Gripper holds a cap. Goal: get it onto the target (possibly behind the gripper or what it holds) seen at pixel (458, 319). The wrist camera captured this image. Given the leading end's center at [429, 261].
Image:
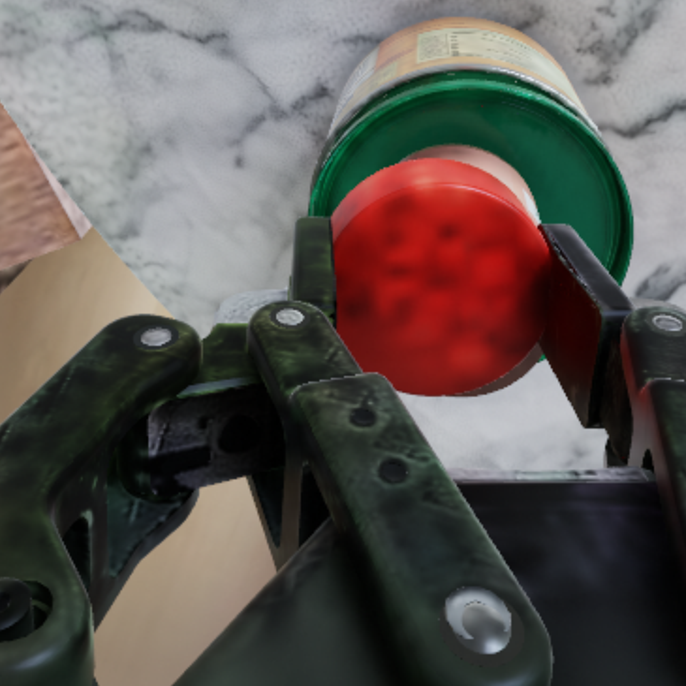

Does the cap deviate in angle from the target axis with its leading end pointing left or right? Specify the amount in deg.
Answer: left, 7°
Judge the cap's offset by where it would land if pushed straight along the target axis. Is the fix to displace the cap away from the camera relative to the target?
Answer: Yes
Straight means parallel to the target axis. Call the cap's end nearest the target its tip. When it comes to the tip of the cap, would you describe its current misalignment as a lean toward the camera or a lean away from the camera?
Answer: Away
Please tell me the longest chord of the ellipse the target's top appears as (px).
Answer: 188 px
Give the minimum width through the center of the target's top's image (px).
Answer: 162 px
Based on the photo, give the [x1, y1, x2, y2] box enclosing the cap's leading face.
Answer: [320, 158, 537, 358]
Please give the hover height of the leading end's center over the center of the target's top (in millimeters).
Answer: 5.8 mm
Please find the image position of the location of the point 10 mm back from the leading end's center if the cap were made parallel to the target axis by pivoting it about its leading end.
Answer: [429, 287]
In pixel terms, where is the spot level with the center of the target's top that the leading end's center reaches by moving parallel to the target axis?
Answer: [429, 247]
